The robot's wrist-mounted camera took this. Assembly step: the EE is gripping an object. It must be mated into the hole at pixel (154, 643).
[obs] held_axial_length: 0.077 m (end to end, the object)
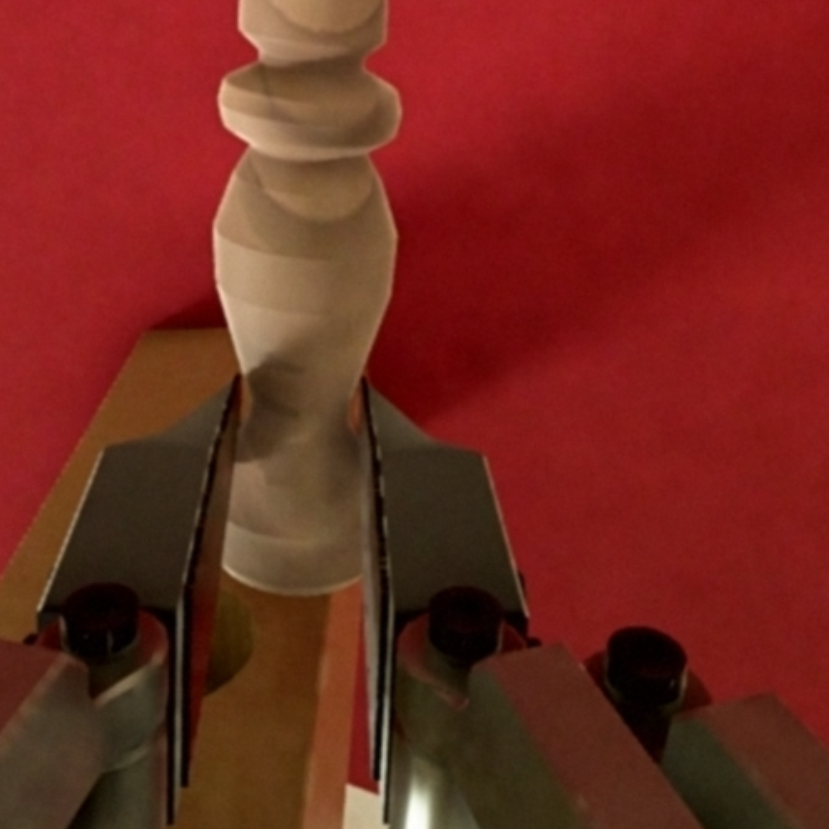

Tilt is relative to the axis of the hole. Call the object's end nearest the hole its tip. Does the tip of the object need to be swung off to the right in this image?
Yes.

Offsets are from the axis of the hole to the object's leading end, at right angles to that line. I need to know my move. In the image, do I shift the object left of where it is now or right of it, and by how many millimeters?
Left of it, 19.7 mm

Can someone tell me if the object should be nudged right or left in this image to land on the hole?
It should be nudged left.

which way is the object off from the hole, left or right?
right

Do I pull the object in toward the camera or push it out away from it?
Push it out away from the camera, 11.3 mm.

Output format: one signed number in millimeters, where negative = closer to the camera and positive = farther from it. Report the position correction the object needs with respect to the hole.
11.3

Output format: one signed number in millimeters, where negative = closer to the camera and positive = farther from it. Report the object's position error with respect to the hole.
-11.3
